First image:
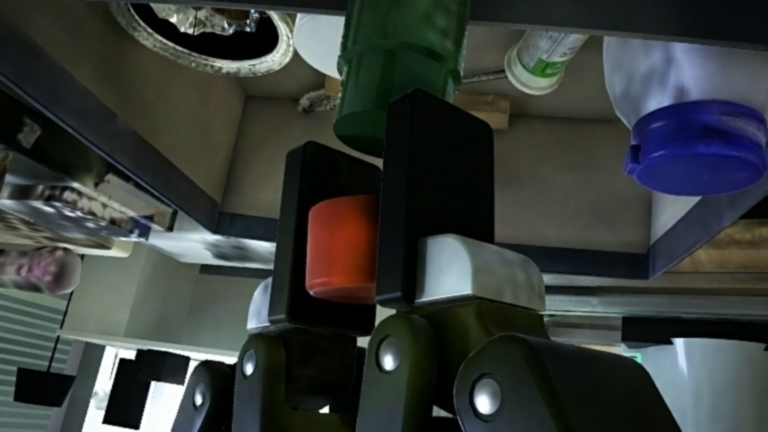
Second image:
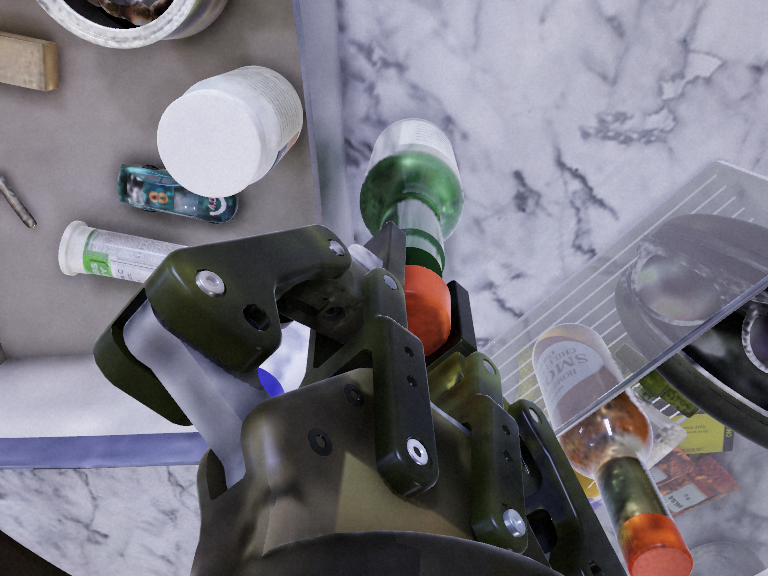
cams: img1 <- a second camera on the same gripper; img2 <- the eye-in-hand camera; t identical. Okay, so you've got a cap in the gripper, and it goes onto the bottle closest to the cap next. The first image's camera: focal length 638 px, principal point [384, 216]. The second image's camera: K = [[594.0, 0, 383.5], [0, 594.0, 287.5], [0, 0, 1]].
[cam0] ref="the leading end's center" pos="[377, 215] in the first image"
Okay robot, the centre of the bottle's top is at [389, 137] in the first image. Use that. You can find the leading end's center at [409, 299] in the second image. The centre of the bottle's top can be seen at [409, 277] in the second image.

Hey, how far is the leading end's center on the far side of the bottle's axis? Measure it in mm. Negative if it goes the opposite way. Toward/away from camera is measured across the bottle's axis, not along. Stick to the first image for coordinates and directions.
-0.4
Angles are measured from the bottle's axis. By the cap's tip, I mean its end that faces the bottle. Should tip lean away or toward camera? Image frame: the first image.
away
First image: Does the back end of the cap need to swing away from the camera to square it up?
No
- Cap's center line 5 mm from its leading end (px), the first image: [377, 240]
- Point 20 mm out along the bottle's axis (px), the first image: [374, 234]
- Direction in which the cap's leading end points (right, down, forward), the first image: [0.02, -0.96, 0.27]
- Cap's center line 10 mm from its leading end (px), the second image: [408, 317]
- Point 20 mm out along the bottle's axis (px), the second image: [408, 304]
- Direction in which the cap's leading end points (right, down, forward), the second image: [0.09, -0.54, 0.84]
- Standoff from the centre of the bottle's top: 16.3 mm
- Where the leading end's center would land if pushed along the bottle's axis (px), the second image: [410, 277]
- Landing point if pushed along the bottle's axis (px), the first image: [390, 137]
